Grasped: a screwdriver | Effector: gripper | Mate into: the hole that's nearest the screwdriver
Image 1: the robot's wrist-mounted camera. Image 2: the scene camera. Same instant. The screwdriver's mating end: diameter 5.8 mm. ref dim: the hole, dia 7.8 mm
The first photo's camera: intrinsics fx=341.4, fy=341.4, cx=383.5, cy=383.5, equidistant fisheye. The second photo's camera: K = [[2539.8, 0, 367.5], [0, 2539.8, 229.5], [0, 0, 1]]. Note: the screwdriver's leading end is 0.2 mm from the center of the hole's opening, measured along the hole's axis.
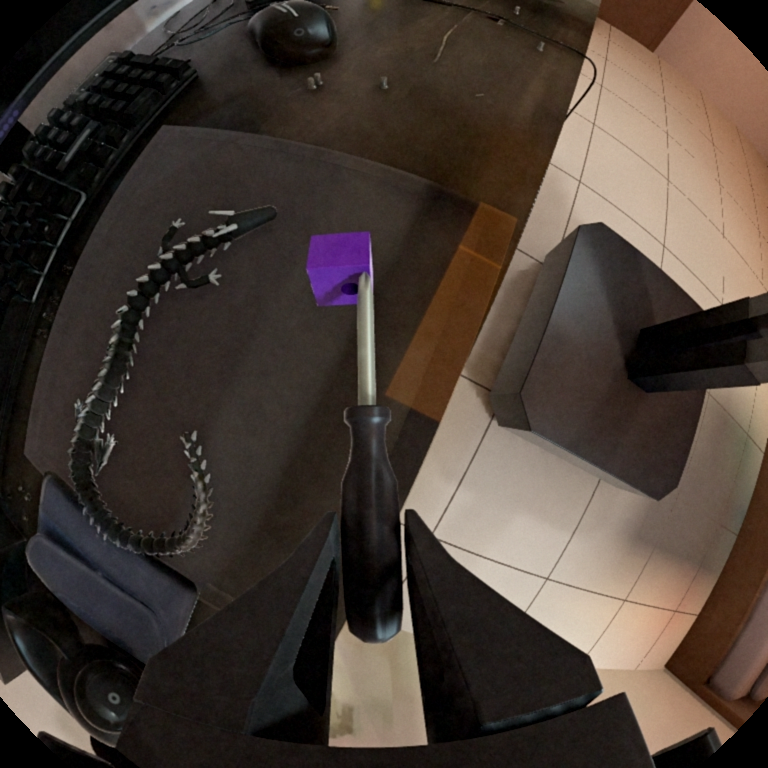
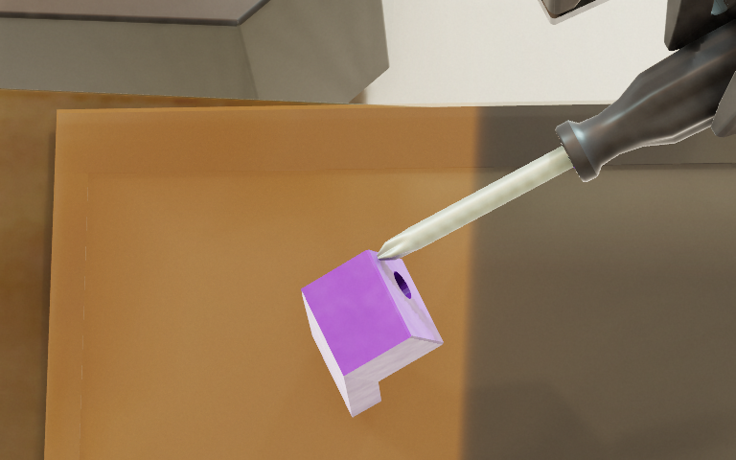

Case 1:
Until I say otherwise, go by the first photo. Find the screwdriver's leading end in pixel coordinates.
[364, 272]
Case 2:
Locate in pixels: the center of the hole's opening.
[350, 289]
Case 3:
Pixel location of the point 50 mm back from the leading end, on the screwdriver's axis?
[367, 402]
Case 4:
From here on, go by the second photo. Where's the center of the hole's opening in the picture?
[402, 285]
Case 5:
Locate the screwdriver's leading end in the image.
[378, 257]
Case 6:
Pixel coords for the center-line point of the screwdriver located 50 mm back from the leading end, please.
[560, 160]
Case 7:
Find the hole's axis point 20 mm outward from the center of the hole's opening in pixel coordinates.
[471, 244]
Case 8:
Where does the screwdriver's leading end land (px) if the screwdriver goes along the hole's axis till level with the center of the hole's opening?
[377, 258]
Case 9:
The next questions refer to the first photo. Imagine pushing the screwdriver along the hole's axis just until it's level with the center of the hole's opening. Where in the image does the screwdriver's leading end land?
[364, 272]
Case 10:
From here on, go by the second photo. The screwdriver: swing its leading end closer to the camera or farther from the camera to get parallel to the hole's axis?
farther
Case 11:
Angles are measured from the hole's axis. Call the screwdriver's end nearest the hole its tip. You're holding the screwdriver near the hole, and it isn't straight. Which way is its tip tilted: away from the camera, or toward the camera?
toward
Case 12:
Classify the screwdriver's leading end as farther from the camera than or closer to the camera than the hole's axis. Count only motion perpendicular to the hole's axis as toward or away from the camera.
closer
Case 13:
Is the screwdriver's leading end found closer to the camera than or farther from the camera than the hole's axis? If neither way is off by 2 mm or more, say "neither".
closer
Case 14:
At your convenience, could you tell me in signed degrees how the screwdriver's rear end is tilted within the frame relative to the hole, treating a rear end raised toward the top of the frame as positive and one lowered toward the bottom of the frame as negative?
-3°
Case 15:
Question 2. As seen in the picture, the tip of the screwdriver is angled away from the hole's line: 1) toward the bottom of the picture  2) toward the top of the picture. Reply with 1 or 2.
2
